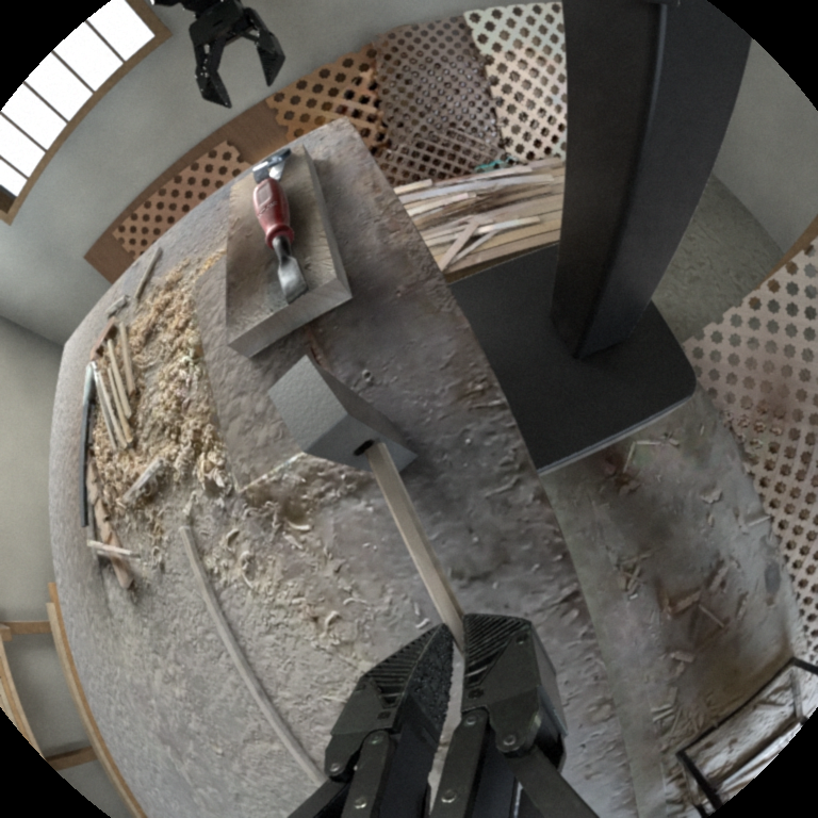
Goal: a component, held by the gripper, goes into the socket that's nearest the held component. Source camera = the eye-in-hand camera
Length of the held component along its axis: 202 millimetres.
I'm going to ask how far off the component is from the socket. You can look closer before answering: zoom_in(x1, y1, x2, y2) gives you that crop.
zoom_in(330, 390, 440, 500)
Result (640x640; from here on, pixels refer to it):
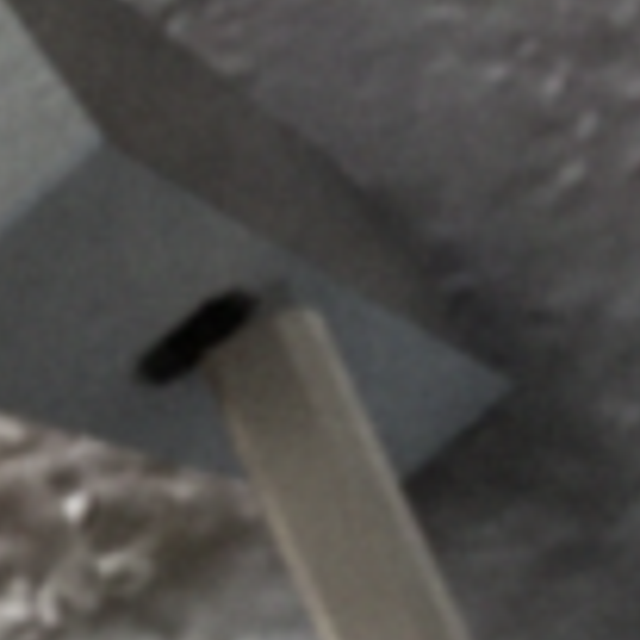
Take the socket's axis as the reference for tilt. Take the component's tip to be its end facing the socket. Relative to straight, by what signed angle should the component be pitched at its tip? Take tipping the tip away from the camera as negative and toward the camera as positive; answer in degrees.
-6.1°
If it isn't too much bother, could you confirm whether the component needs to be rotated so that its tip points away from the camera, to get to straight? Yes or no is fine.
Yes
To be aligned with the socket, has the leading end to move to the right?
No
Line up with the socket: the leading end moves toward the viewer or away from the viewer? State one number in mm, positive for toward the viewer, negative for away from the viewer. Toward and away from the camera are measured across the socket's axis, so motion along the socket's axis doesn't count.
+2.0
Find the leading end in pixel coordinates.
(259, 338)
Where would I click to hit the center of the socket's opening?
(195, 339)
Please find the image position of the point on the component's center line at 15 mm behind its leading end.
(330, 496)
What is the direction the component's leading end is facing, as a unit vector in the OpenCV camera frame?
[-0.42, -0.85, 0.31]
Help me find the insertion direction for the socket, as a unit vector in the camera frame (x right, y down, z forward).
[-0.60, -0.71, 0.38]
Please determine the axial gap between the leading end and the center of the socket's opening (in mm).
2.7
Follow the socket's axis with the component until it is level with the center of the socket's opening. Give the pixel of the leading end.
(242, 315)
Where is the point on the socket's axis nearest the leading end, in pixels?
(213, 362)
